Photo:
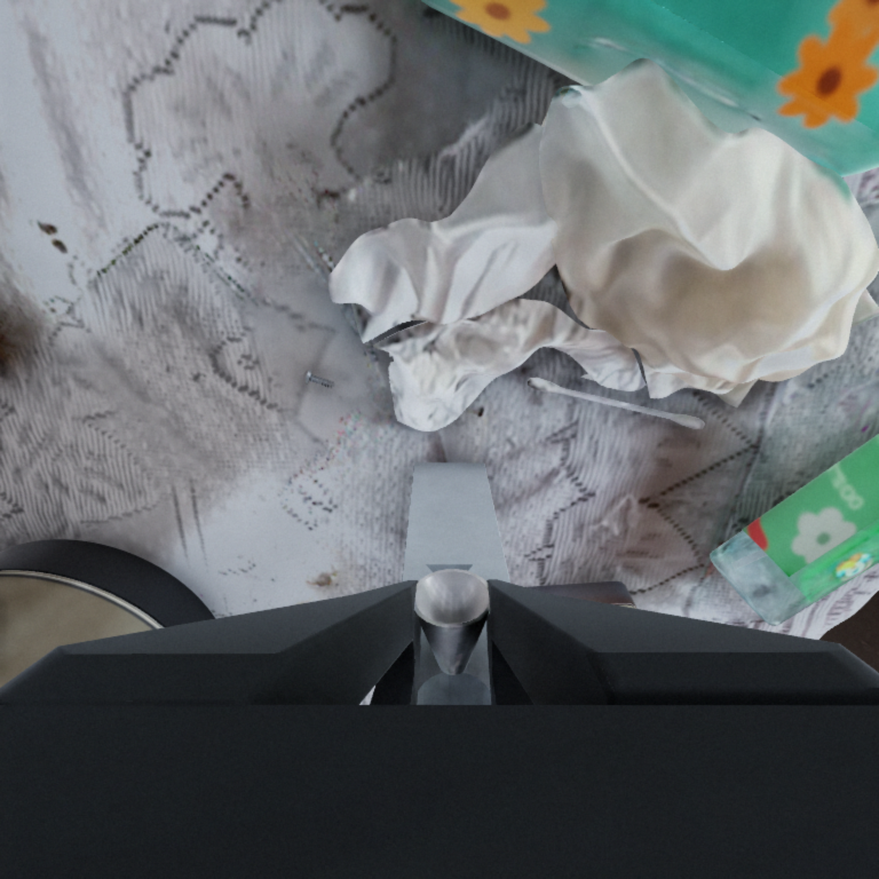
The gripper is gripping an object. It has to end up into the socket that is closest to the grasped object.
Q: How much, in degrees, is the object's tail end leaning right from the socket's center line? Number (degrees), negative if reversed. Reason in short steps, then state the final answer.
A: Leading end at (452, 664)
10 mm back along its center line: (453, 629)
If it were straight, that would be at (453, 626)
The difference has a component of 0.5 px left
At about 4.97 px/mm, that's 0.5 / 4.97 = 0.1 mm
Its tail end leans asin(0.1 / 10) = 1° that way, so its leading end points right
Answer: -1
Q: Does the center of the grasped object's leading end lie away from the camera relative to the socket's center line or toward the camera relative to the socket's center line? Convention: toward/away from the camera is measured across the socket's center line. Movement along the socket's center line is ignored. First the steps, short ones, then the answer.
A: Leading end at (452, 664), socket at (454, 703)
Gap along the axis ≈ 4.6 mm
Pushed straight in, it lands at (452, 681)
Its miss has a component of 22.0 px away from the camera
Scale that way ≈ 4.03 px/mm
Offset = 22.0 / 4.03 = 5.5 mm
Answer: away
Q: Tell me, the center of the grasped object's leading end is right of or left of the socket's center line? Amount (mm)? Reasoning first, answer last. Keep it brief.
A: Leading end at (452, 664), socket at (454, 703)
Gap along the axis ≈ 4.6 mm
Pushed straight in, it lands at (452, 681)
Its miss has a component of 2.7 px left
Scale that way ≈ 4.82 px/mm
Offset = 2.7 / 4.82 = 0.6 mm
Answer: left, 0.6 mm
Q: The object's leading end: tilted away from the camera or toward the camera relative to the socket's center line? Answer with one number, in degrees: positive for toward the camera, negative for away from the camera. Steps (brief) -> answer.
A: Leading end at (452, 664)
10 mm back along its center line: (453, 629)
If it were straight, that would be at (453, 626)
The difference has a component of 2.4 px toward the camera
At about 3.56 px/mm, that's 2.4 / 3.56 = 0.7 mm
Its tail end leans asin(0.7 / 10) = 4° that way, so its leading end points away from the camera
Answer: -4
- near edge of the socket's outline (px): (453, 740)
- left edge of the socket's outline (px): (414, 701)
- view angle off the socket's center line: 41°
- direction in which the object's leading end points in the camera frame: [0.01, 0.91, 0.43]
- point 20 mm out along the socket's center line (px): (456, 624)
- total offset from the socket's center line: 5.5 mm
